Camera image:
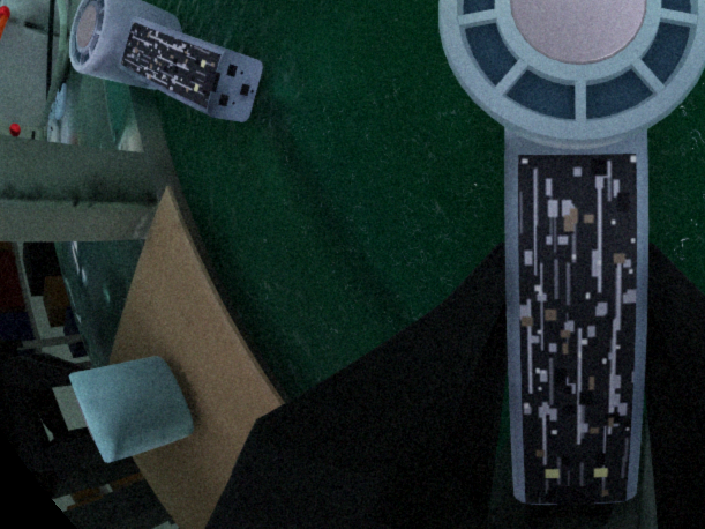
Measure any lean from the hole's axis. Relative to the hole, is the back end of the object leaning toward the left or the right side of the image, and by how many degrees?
Toward the right side, 12 degrees
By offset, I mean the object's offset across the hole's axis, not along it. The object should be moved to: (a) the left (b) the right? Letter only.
a
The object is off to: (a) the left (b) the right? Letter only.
b
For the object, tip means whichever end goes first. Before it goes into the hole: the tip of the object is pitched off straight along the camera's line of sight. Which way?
Away from the lens
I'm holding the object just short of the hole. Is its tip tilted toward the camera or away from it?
Away from the camera.
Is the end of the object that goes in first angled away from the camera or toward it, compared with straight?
away
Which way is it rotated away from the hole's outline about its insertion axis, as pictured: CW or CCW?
CCW
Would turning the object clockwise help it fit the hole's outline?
Yes.
